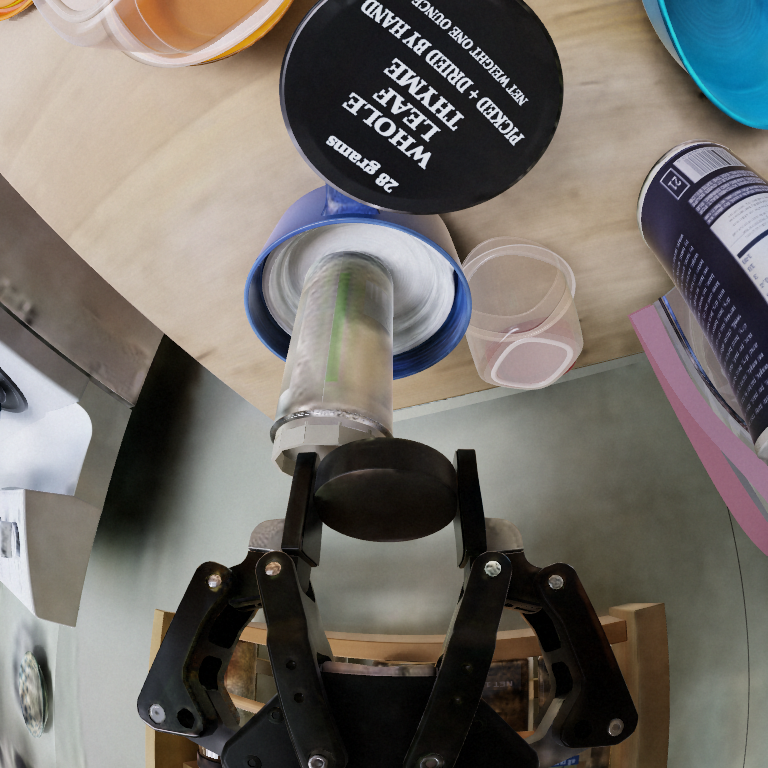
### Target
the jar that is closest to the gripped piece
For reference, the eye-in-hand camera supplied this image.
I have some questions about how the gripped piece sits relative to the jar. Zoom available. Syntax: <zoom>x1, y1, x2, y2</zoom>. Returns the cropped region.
<zoom>230, 210, 650, 630</zoom>
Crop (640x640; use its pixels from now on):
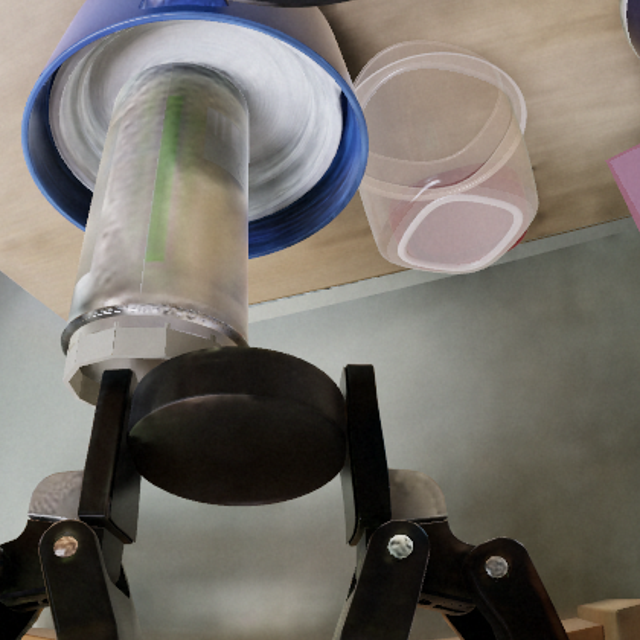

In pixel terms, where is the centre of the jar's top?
(151,393)

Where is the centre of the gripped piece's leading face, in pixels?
(238,415)

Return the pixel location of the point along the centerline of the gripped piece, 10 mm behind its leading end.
(237,451)

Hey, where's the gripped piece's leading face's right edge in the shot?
(343,420)

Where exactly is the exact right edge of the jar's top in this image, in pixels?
(240,397)

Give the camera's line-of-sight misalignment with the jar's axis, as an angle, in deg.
68°

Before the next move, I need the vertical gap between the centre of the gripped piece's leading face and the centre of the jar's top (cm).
0.6 cm

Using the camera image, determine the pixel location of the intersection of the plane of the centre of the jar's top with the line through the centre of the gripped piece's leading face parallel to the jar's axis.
(238,390)

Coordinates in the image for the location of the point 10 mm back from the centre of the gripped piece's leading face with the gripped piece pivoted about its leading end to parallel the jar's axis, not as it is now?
(237,456)

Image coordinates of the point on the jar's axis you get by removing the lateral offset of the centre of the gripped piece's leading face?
(149,418)

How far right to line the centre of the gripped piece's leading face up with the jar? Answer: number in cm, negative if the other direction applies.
-2.1

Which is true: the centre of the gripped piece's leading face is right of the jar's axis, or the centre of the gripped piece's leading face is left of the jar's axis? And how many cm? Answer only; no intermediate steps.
right, 2.1 cm

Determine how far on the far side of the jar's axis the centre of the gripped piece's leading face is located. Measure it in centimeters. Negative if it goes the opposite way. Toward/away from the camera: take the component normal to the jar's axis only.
-0.5

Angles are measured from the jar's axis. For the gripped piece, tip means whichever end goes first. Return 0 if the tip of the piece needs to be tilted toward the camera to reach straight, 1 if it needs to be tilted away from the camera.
0

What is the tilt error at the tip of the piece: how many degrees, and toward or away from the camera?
14° away from the camera

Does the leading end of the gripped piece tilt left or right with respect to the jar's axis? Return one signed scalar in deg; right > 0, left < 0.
2

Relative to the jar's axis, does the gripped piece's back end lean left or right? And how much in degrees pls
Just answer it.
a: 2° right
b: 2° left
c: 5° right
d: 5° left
b
